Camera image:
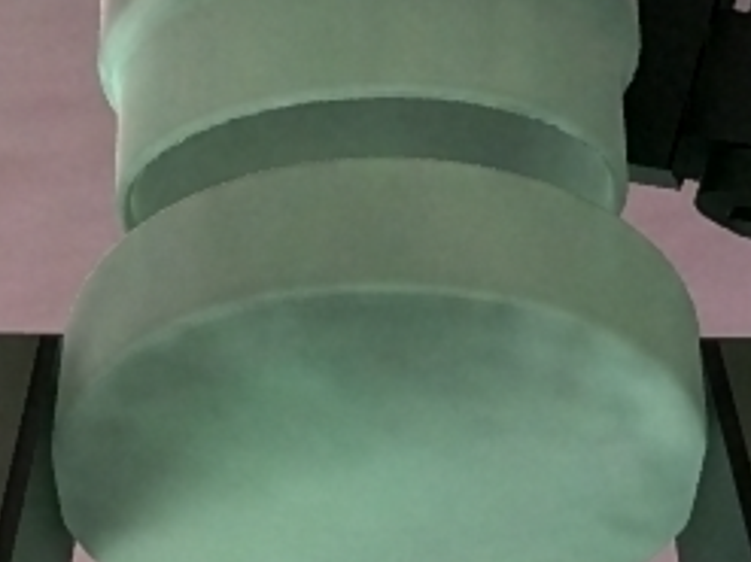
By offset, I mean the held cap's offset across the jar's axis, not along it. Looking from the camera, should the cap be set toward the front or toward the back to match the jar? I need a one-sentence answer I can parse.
It should be set toward the back.
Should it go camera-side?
No.
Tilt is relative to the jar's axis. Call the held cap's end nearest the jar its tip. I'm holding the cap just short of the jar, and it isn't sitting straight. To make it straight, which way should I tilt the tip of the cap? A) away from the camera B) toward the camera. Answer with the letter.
B
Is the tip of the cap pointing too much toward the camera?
No
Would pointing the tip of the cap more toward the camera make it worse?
No
